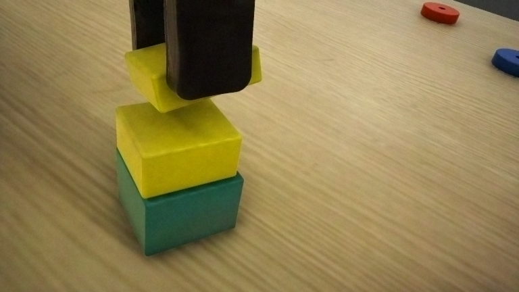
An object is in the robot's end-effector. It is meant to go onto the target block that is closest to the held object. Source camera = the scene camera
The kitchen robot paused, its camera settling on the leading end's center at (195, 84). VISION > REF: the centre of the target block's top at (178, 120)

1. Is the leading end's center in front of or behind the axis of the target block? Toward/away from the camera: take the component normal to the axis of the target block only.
behind
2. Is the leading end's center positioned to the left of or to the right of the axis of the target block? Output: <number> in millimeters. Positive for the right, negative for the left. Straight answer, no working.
4
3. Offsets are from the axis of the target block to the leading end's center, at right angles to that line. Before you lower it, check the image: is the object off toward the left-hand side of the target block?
No
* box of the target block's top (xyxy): [114, 92, 244, 157]
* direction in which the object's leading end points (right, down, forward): [0.11, 0.86, 0.50]
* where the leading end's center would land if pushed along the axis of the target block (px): (192, 117)
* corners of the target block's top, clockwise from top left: (114, 105), (206, 92), (244, 136), (142, 157)
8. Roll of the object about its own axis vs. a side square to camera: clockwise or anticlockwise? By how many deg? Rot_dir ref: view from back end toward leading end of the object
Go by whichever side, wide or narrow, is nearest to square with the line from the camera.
19° anticlockwise
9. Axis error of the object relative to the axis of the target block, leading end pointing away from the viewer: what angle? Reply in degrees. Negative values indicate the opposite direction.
-7
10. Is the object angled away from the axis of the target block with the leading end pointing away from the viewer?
no
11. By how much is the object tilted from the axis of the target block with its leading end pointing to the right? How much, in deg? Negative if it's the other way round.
15
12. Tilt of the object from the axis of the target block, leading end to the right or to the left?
right
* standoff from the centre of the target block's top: 12 mm
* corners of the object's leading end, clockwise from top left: (131, 86), (222, 60), (264, 81), (160, 115)
